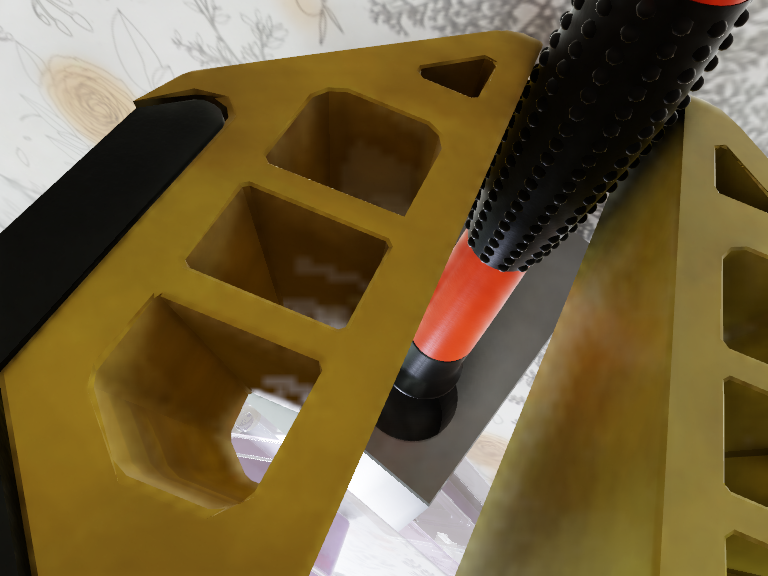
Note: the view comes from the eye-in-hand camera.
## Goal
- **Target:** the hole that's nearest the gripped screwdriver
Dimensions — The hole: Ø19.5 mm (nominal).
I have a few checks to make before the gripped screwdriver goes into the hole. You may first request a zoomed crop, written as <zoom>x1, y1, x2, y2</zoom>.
<zoom>250, 160, 540, 450</zoom>
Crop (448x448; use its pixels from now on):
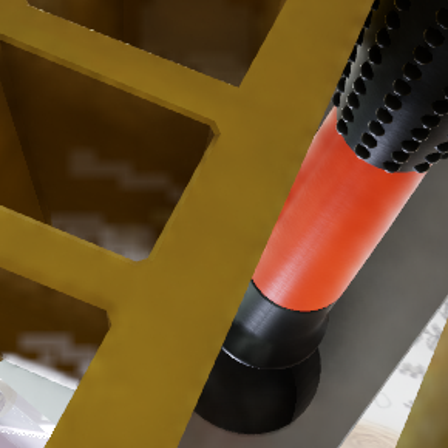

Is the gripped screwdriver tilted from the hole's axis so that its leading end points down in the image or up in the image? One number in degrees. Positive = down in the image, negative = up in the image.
-3.0

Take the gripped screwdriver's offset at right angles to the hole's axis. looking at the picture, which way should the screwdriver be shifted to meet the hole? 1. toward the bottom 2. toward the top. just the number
1

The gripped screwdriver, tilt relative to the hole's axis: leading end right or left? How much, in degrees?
Right, 0.8 deg

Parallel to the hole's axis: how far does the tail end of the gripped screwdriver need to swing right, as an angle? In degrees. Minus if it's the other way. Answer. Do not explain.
+0.8
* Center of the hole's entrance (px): (245, 357)
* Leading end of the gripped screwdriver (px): (263, 312)
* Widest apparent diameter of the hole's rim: 158 px
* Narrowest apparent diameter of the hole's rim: 142 px
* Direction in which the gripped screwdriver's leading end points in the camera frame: [-0.18, 0.44, 0.88]
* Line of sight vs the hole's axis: 24.5 deg
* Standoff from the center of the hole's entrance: 1.4 mm
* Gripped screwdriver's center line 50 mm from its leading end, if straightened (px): (404, 85)
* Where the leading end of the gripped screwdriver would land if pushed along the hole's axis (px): (261, 316)
